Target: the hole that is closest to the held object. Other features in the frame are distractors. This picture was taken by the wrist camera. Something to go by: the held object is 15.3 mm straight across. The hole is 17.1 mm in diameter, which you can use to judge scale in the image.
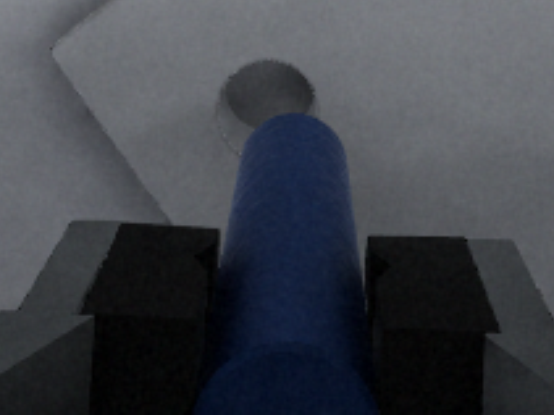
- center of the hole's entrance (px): [267, 112]
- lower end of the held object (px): [293, 167]
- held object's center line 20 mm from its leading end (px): [291, 244]
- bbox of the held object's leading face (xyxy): [239, 112, 347, 222]
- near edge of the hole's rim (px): [270, 60]
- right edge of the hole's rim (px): [318, 115]
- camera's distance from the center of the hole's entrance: 14.6 cm
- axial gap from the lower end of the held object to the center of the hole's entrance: 24.8 mm
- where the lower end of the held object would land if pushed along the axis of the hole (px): [294, 103]
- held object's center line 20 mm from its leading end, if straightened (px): [292, 243]
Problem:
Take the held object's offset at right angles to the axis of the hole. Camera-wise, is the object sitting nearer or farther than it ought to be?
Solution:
nearer
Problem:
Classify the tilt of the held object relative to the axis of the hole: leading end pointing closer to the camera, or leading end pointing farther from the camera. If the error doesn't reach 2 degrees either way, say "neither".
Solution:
neither
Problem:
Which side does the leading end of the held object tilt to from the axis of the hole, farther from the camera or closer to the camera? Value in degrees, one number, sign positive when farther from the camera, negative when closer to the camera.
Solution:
0
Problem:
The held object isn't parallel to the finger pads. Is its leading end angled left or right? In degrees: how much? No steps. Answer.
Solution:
0 degrees
